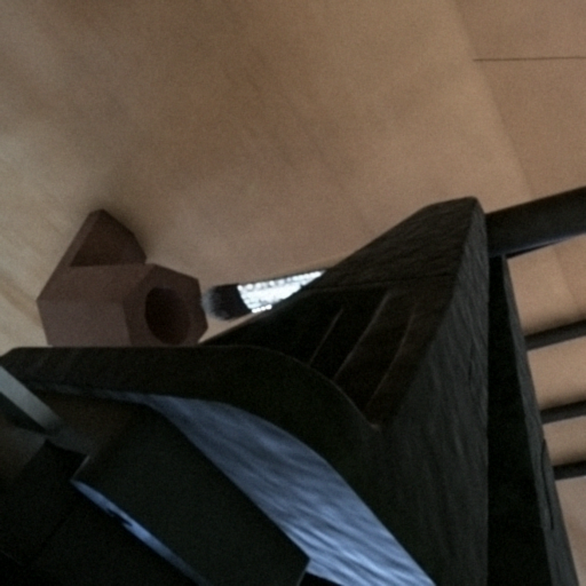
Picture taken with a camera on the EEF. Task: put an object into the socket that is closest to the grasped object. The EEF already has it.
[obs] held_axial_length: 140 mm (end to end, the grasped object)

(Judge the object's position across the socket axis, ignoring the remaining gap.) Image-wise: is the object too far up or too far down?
Too far up
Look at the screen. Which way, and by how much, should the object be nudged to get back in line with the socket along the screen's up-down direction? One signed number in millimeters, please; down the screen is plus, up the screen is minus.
+2.3 mm
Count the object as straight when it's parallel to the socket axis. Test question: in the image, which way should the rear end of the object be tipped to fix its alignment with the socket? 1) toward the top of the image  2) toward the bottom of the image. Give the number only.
2
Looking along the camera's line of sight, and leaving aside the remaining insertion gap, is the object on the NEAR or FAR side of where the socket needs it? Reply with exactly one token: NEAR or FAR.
FAR
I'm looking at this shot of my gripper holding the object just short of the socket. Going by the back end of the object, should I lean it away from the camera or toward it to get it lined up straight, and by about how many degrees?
Toward the camera, 5°
